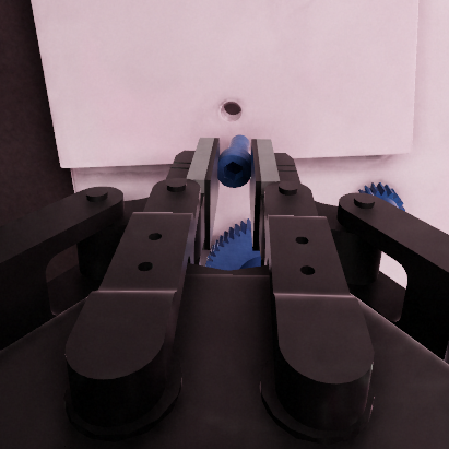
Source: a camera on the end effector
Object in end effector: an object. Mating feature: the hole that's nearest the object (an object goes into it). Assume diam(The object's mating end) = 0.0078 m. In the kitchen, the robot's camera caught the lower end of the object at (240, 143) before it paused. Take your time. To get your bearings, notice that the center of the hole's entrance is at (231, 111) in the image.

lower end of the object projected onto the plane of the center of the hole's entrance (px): (241, 136)
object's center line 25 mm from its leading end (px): (233, 169)
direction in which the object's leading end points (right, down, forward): [0.06, -0.33, 0.94]

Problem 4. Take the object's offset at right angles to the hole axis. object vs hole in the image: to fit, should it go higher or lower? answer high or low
high

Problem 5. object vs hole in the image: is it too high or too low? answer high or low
low

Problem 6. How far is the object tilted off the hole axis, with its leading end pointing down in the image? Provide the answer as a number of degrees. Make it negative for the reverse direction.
-4
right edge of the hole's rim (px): (241, 111)
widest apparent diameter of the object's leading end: 20 px
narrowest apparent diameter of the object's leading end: 18 px

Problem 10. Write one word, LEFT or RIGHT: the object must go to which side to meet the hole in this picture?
LEFT

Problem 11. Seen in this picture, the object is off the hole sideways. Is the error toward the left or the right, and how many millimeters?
Toward the right, 4.2 mm
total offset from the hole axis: 11.3 mm
